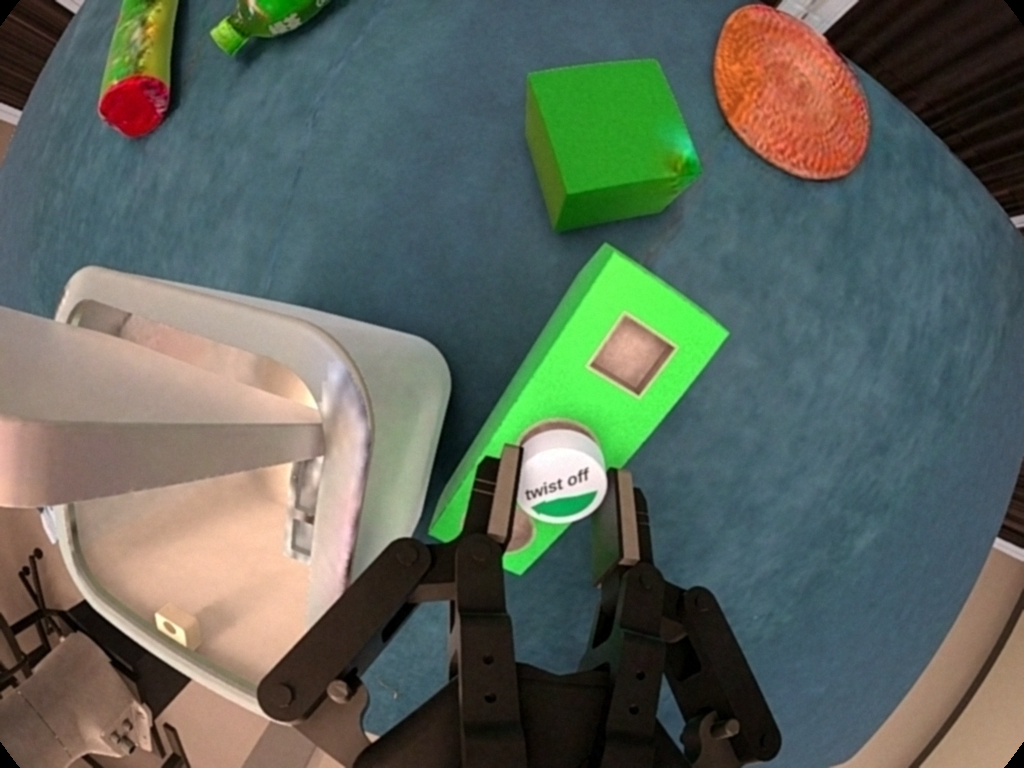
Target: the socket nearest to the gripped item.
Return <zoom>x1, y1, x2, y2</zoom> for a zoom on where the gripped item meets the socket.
<zoom>470, 310, 680, 520</zoom>
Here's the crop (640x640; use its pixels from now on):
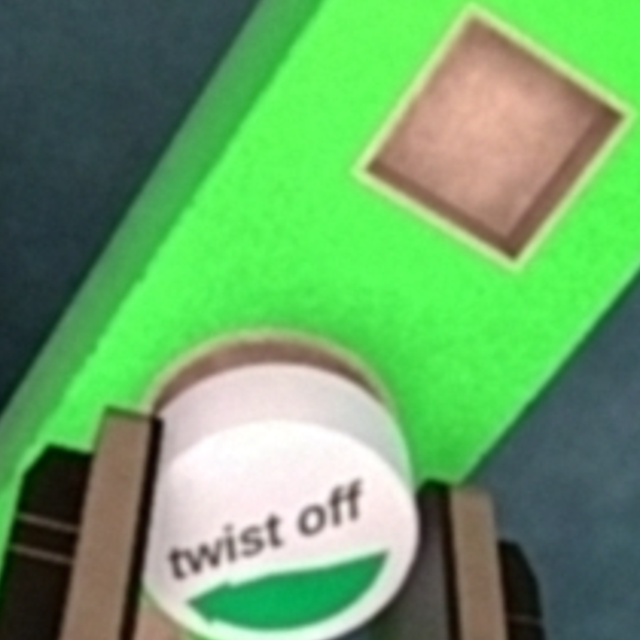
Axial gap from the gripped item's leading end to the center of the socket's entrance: 26.8 mm

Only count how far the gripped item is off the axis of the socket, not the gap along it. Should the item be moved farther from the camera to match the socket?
Yes
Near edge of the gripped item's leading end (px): (271, 363)
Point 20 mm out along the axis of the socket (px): (266, 533)
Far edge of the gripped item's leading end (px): (270, 590)

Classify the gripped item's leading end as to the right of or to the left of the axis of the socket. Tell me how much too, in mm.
Right, 0.6 mm
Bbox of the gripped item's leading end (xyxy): [132, 363, 408, 590]
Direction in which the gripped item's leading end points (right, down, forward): [0.05, -0.40, 0.92]
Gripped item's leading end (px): (271, 483)
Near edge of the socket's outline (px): (266, 339)
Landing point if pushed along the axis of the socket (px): (271, 365)

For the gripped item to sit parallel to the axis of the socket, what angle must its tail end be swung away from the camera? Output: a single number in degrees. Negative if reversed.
2

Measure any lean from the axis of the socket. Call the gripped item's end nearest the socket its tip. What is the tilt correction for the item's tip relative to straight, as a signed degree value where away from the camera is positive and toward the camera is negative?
-2°
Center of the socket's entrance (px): (267, 444)
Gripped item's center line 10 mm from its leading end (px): (275, 533)
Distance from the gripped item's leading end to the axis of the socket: 13.1 mm
